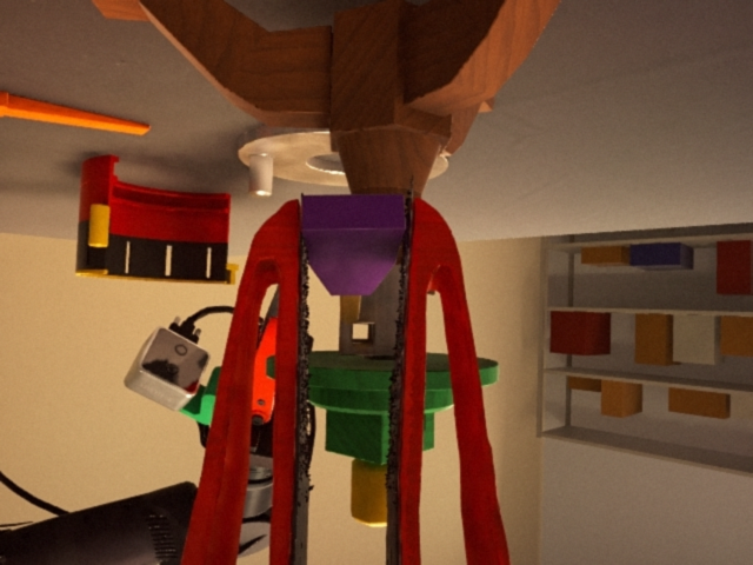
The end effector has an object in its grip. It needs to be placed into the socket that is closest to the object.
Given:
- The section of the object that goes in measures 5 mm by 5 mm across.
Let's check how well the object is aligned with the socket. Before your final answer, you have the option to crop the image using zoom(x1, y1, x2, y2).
zoom(290, 260, 410, 380)
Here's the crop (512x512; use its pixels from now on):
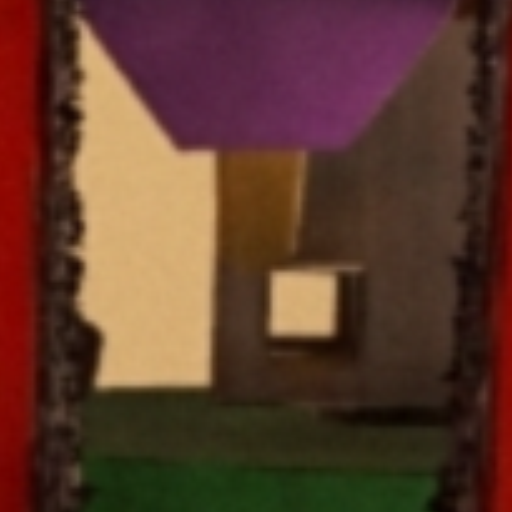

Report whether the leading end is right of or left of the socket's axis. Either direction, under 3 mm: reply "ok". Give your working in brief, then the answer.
Leading end at (255, 239), socket at (312, 315)
Gap along the axis ≈ 0.6 mm
Pushed straight in, it lands at (255, 239)
Its miss has a component of 57.6 px left
Scale that way ≈ 15.3 px/mm
Offset = 57.6 / 15.3 = 3.8 mm
Answer: Left

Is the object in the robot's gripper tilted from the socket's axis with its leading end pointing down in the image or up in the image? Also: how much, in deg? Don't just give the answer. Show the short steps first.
Leading end at (255, 239)
30 mm back along its center line: (260, 117)
If it were straight, that would be at (264, 248)
The difference has a component of 131.8 px up in the image
At about 18.81 px/mm, that's 131.8 / 18.81 = 7.0 mm
Its rear end leans asin(7.0 / 30) = 13° that way, so its leading end points down in the image
Answer: Down, 13°

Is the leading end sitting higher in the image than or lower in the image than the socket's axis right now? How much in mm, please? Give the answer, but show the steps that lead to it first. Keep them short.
Leading end at (255, 239), socket at (312, 315)
Gap along the axis ≈ 0.6 mm
Pushed straight in, it lands at (255, 239)
Its miss has a component of 76.2 px up in the image
Scale that way ≈ 15.33 px/mm
Offset = 76.2 / 15.33 = 5.0 mm
Answer: Higher, 5.0 mm

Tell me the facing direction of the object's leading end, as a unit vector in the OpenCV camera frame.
[-0.05, 0.28, 0.96]
